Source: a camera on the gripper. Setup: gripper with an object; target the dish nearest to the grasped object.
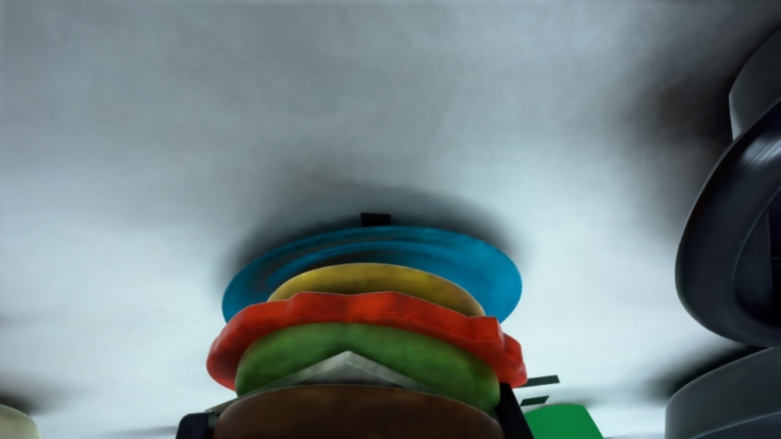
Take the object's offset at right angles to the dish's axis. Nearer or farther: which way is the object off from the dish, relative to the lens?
Nearer
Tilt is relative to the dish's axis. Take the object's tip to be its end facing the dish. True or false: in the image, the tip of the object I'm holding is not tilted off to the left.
True
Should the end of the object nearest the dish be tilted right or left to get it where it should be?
left
